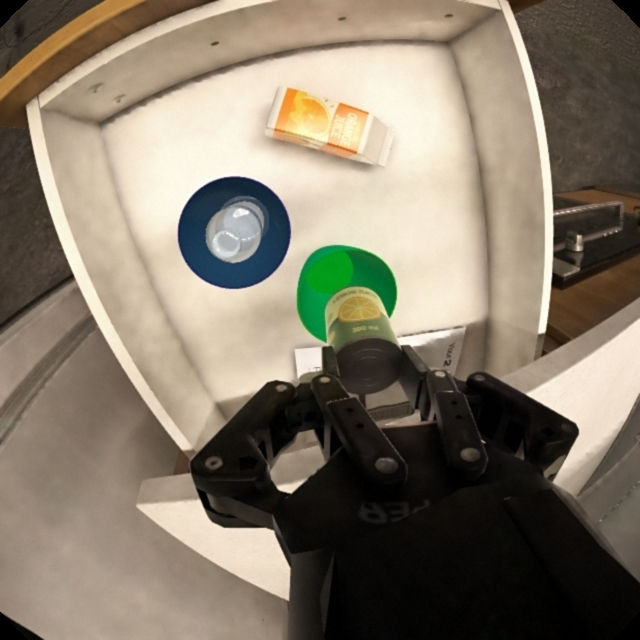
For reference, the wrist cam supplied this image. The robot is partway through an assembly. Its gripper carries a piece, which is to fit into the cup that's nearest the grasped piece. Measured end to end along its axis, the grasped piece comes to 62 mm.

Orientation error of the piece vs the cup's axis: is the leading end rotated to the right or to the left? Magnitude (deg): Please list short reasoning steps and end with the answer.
Leading end at (354, 311)
50 mm back along its center line: (364, 355)
If it were straight, that would be at (375, 345)
The difference has a component of 9.9 px to the left
At about 1.63 px/mm, that's 9.9 / 1.63 = 6.1 mm
Its back end leans asin(6.1 / 50) = 7° that way, so its leading end points to the right
=> 7 degrees right

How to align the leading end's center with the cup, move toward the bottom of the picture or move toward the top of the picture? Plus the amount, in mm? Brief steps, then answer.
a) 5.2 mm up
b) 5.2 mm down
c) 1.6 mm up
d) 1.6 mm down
Leading end at (354, 311), cup at (349, 300)
Gap along the axis ≈ 8.9 mm
Pushed straight in, it lands at (351, 306)
Its miss has a component of 6.5 px toward the bottom of the picture
Scale that way ≈ 1.24 px/mm
Offset = 6.5 / 1.24 = 5.2 mm
=> a

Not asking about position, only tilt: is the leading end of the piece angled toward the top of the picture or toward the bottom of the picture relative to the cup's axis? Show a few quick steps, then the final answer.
Leading end at (354, 311)
50 mm back along its center line: (364, 355)
If it were straight, that would be at (375, 345)
The difference has a component of 9.4 px toward the bottom of the picture
At about 1.47 px/mm, that's 9.4 / 1.47 = 6.4 mm
Its back end leans asin(6.4 / 50) = 7° that way, so its leading end points toward the top of the picture
=> Up

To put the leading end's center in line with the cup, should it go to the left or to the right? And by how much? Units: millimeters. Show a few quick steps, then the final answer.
Leading end at (354, 311), cup at (349, 300)
Gap along the axis ≈ 8.9 mm
Pushed straight in, it lands at (351, 306)
Its miss has a component of 2.2 px to the right
Scale that way ≈ 1.3 px/mm
Offset = 2.2 / 1.3 = 1.7 mm
=> 1.7 mm left

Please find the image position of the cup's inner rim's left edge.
(298, 303)

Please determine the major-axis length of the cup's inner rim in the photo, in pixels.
100

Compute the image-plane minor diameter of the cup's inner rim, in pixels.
90

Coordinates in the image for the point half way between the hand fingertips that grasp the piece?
(364, 359)

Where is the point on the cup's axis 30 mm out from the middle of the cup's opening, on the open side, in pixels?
(360, 316)

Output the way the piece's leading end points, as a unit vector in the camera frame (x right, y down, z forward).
[-0.03, -0.54, 0.84]

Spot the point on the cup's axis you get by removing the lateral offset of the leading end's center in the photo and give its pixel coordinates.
(352, 304)
